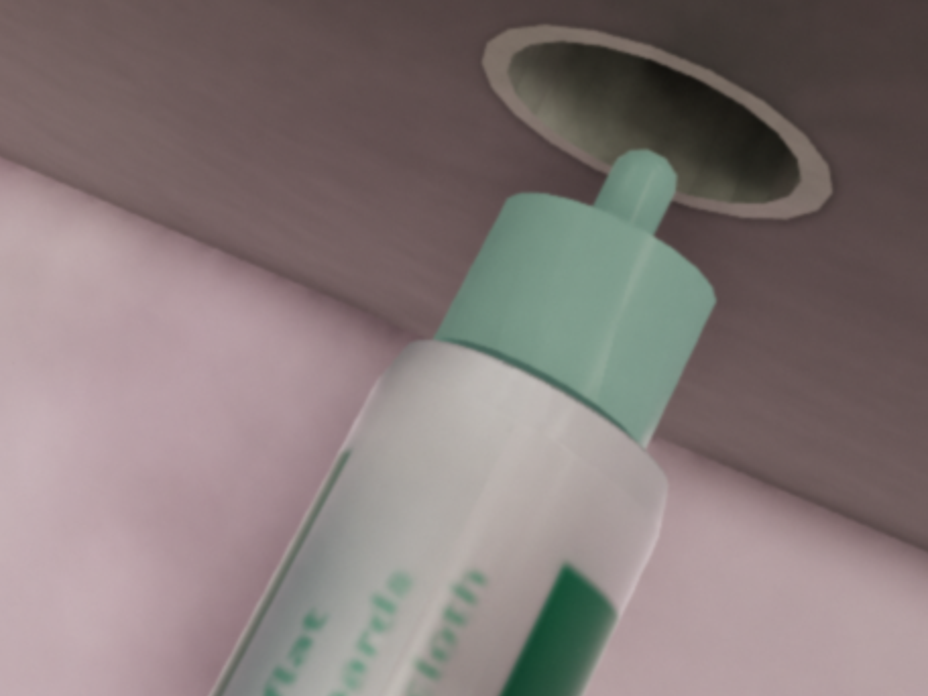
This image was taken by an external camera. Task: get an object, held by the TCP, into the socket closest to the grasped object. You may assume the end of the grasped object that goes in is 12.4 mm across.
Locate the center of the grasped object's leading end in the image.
[655, 155]
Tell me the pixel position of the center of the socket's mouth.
[646, 123]
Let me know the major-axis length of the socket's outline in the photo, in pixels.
315 px
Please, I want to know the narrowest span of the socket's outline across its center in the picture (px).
115 px
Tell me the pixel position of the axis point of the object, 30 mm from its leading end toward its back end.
[439, 583]
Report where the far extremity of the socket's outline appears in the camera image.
[624, 172]
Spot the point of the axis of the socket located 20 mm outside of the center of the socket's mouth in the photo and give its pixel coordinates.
[511, 407]
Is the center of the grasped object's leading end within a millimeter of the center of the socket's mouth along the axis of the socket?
yes
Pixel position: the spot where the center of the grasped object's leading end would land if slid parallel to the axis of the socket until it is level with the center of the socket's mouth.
[658, 149]
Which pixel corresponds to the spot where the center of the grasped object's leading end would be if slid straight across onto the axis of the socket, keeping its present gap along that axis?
[644, 129]
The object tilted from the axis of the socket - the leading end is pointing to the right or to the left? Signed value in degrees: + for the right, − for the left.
+1
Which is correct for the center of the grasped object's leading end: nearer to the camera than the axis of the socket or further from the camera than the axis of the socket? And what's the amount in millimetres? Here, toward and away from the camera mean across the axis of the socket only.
further, 3 mm
